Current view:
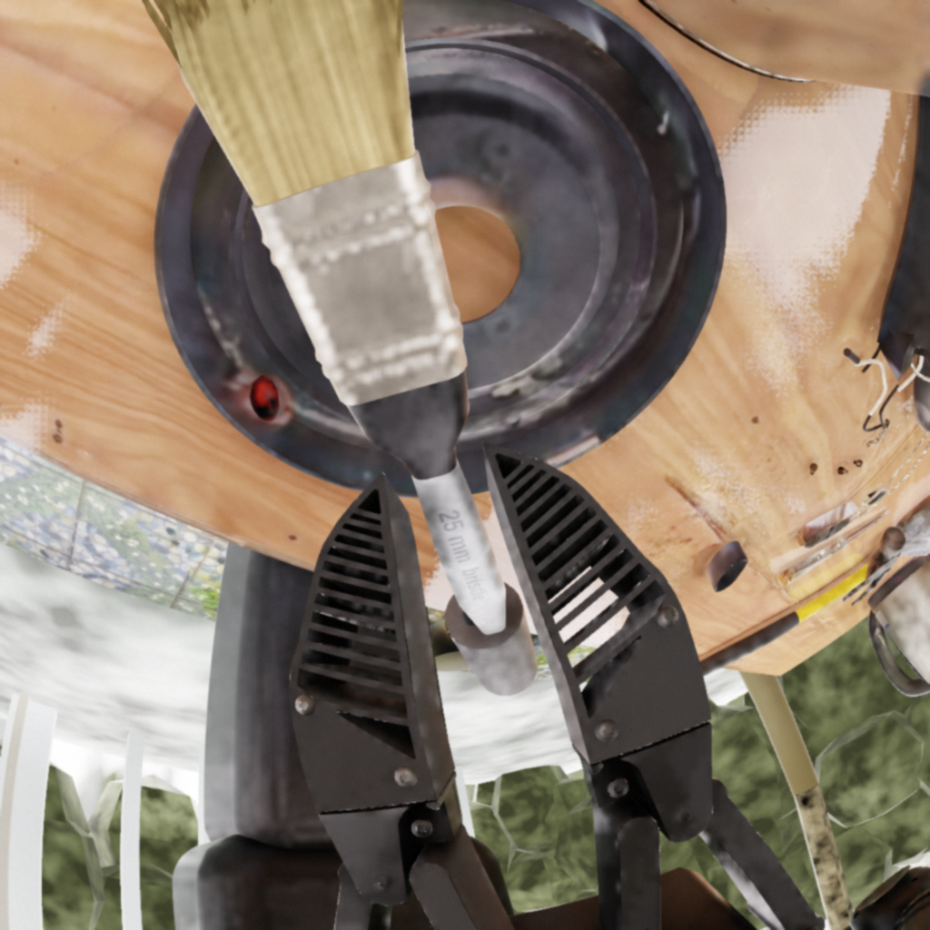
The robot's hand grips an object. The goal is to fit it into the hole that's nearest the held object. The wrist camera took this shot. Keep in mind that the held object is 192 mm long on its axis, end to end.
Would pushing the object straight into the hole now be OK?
No. Swing the object's tail end 5° farther from the camera, pivoting on its leading end. Shift the object 1 mm left and 8 mm farther from the camera. Then push it straight in.
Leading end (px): [493, 625]
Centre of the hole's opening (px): [483, 612]
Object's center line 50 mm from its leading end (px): [470, 565]
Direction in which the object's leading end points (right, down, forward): [0.17, 0.62, 0.76]
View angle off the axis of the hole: 28°
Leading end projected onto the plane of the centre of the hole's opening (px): [494, 629]
